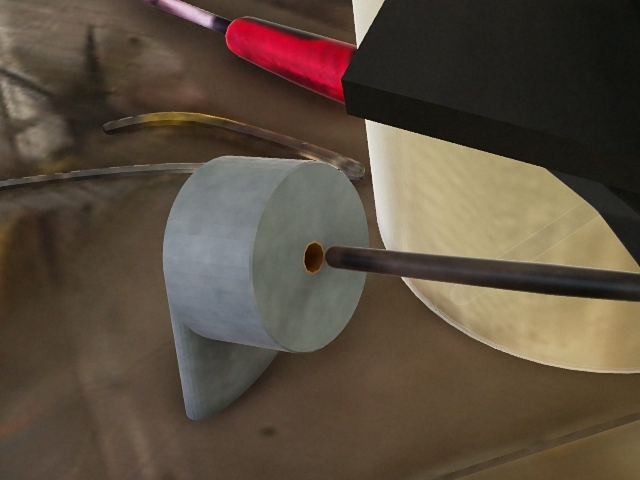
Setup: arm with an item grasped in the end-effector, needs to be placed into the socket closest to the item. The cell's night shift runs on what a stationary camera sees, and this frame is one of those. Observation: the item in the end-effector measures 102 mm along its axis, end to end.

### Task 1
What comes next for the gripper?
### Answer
Move the item 0.6 mm down in the image and 3.3 mm toward the camera. Then slide it straight in.
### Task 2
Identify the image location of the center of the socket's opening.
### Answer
(313, 257)
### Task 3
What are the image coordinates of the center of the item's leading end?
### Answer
(327, 256)
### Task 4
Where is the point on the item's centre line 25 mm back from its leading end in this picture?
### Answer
(423, 265)
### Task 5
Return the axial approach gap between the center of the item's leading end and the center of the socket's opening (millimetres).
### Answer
1.0
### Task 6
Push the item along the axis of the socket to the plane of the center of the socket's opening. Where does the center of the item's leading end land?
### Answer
(323, 255)
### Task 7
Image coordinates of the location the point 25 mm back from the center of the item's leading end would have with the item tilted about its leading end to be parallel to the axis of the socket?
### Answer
(424, 267)
